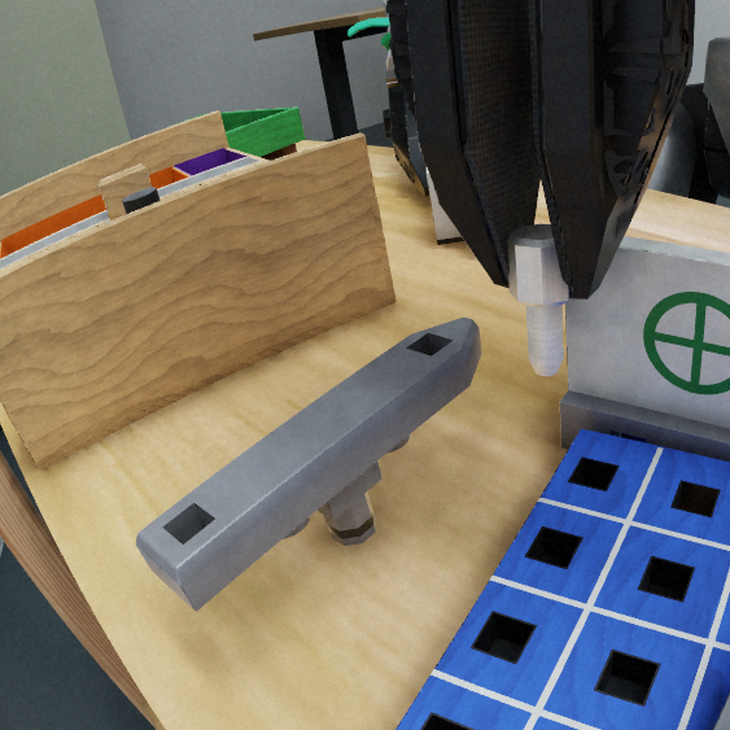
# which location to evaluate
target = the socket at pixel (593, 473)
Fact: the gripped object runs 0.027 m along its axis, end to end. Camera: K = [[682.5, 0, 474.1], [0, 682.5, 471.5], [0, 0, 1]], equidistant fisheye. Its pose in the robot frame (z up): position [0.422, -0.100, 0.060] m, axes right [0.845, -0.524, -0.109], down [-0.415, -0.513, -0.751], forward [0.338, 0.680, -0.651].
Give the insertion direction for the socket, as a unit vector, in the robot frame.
[0.00, 0.00, -1.00]
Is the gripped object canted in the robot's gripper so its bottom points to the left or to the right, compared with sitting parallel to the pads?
Right
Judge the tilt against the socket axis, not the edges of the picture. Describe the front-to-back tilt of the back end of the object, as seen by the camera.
Leaning away from the camera
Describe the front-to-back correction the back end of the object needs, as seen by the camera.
Leaning toward the camera
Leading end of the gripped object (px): (546, 372)
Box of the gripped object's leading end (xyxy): [532, 365, 560, 378]
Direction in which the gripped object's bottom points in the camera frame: [0.08, 0.80, 0.59]
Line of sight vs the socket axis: 49°
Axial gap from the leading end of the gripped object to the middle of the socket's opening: 25.9 mm
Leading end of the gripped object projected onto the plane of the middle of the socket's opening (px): (551, 476)
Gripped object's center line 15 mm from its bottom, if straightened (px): (542, 299)
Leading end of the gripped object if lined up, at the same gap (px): (593, 368)
